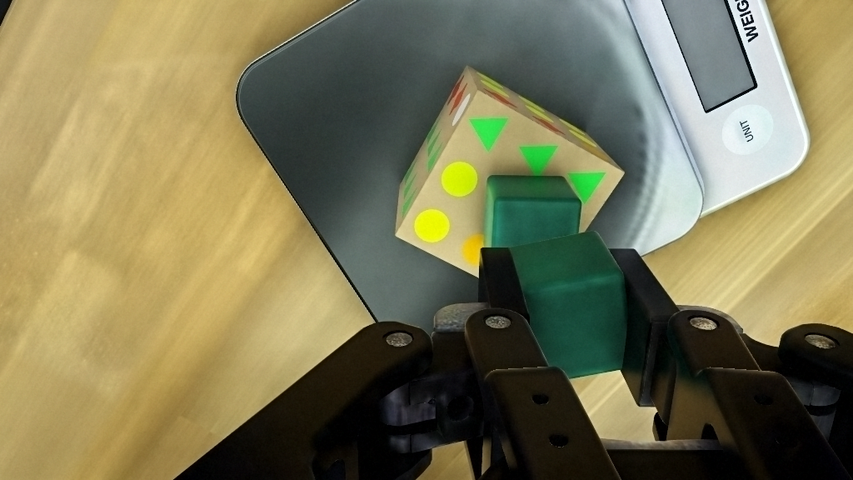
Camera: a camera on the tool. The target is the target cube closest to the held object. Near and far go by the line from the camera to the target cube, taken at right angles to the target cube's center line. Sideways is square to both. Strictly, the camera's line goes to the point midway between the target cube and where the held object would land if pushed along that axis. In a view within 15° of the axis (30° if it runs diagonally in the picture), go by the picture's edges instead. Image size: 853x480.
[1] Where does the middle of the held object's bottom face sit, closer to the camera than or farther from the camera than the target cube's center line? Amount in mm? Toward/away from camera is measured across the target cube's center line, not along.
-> 1 mm farther
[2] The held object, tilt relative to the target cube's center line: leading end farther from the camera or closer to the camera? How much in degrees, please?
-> 0.1 deg closer
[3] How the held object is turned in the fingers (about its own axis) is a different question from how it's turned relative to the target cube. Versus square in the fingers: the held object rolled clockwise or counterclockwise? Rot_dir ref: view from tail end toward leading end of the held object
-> Counterclockwise
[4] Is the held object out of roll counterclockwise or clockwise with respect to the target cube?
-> Counterclockwise
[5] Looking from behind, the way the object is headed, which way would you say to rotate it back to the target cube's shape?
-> Clockwise.
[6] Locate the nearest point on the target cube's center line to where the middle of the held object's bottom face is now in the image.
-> (552, 280)
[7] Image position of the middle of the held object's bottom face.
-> (553, 282)
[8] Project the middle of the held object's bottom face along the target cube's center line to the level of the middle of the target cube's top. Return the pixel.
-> (537, 242)
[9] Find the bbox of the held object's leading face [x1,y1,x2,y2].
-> [495, 226, 609, 333]
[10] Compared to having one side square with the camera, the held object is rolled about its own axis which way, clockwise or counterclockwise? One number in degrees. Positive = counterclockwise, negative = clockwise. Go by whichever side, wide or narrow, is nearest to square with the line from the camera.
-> -10.0
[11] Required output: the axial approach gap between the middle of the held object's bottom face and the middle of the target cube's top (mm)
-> 27
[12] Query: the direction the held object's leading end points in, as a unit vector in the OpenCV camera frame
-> [0.01, -0.39, 0.92]
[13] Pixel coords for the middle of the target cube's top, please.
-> (535, 240)
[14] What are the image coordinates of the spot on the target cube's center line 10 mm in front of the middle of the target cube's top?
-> (541, 254)
